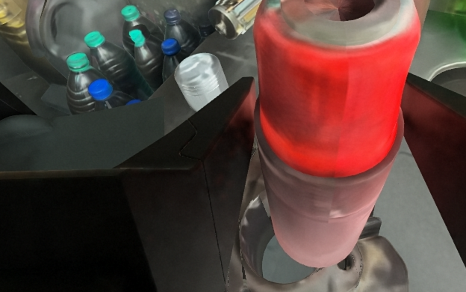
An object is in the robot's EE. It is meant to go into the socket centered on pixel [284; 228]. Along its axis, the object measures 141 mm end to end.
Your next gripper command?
Swing the object's top 5° to the left, pivoting on its lower end. Shift the object 17.6 mm to the left and 0.6 mm toward the viewer. Then slide it straight in.
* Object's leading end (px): (315, 216)
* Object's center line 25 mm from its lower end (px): (317, 197)
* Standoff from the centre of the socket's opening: 4.2 mm
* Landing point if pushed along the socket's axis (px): (316, 218)
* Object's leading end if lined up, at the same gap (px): (283, 226)
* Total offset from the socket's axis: 17.6 mm
